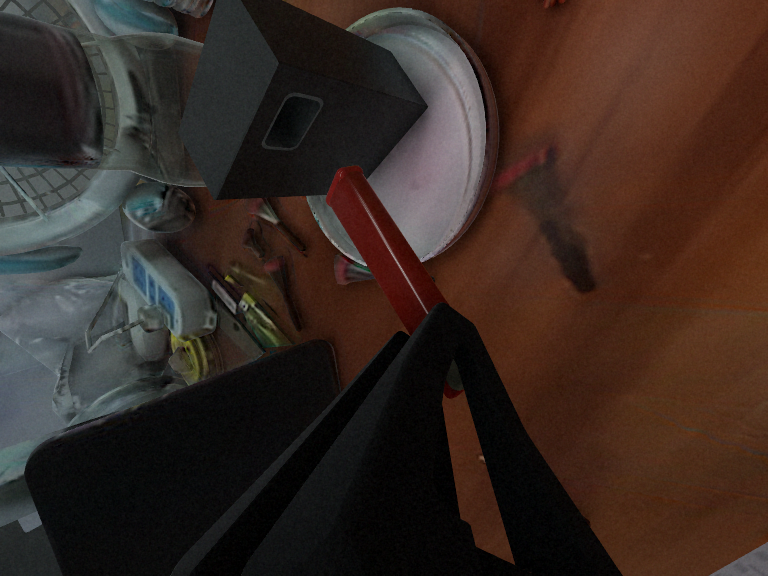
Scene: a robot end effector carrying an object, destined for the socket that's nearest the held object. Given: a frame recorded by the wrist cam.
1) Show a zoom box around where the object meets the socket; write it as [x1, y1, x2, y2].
[230, 0, 580, 350]
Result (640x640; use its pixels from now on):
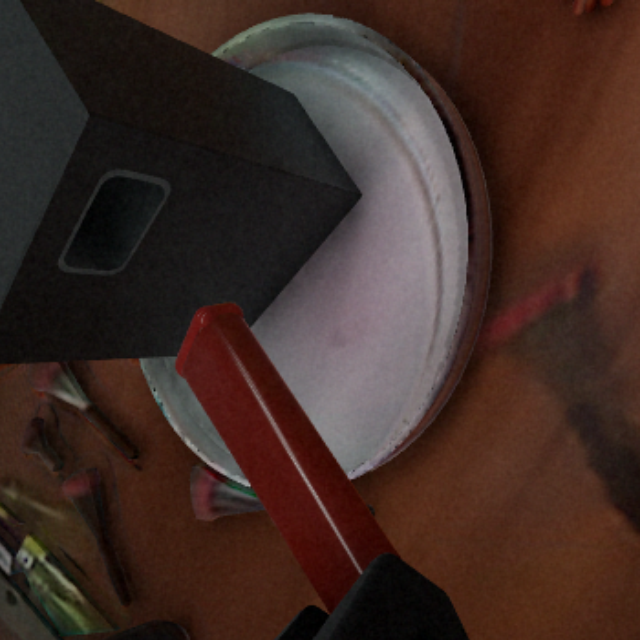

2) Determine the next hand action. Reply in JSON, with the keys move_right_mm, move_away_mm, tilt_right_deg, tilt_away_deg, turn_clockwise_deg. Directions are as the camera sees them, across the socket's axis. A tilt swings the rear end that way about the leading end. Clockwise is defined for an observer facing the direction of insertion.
{"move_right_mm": -4.1, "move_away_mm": -4.1, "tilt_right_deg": -1, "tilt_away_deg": 3, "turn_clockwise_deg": 14}

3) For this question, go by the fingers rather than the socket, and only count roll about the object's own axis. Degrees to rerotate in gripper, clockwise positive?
+16°

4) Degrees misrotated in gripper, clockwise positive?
-16°

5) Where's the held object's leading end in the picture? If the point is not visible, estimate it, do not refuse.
(201, 331)

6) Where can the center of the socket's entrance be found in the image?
(113, 227)

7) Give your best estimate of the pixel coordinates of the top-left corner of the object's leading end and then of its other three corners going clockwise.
(194, 302), (237, 296), (208, 356), (168, 365)

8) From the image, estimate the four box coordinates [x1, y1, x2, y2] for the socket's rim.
[59, 172, 170, 271]

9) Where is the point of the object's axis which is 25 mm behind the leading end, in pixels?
(268, 435)

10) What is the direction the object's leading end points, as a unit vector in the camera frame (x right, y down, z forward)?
[-0.52, -0.83, 0.20]

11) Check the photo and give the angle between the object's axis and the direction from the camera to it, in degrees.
60 deg

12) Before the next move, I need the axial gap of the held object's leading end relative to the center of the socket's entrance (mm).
25.6 mm

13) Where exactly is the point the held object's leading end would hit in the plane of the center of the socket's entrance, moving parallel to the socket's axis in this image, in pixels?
(138, 228)

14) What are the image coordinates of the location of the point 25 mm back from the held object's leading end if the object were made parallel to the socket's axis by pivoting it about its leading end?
(267, 439)

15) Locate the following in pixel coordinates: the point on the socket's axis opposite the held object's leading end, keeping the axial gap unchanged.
(178, 334)
